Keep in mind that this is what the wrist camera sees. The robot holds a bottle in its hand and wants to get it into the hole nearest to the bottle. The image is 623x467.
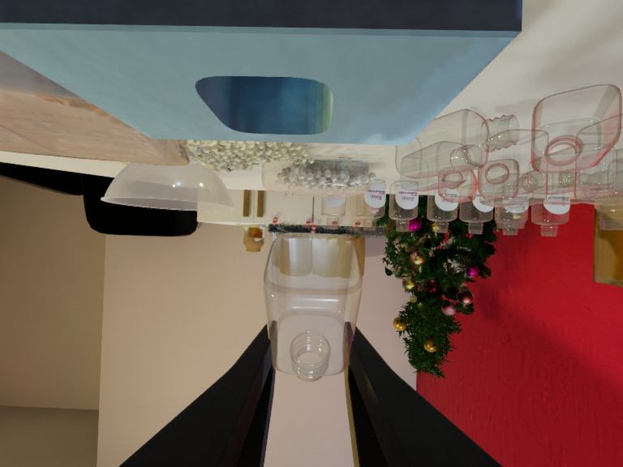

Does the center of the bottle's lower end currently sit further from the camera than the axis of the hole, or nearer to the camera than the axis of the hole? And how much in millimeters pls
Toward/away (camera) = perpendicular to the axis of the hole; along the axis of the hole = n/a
Further, 11.7 mm

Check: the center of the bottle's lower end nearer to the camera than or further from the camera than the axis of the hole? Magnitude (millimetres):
Further, 11.7 mm

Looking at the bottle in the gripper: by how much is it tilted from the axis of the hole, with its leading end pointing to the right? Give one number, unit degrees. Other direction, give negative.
-2

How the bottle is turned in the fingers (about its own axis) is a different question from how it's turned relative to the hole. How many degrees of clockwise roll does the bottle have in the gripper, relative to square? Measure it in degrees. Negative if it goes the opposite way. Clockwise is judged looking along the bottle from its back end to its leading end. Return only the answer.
-1

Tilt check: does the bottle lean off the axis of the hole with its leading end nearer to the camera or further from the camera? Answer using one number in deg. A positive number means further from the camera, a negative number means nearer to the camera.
-34

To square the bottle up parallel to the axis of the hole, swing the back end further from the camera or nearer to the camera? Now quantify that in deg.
Nearer, 34°

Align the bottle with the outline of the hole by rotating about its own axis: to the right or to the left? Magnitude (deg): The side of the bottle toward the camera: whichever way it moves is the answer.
Left, 1°
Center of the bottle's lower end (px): (313, 255)
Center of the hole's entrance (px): (271, 111)
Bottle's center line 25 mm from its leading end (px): (311, 311)
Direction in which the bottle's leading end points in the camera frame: [0.03, -0.83, -0.56]
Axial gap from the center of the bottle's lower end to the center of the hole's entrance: 37.6 mm
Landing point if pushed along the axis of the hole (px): (317, 131)
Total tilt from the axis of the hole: 34°
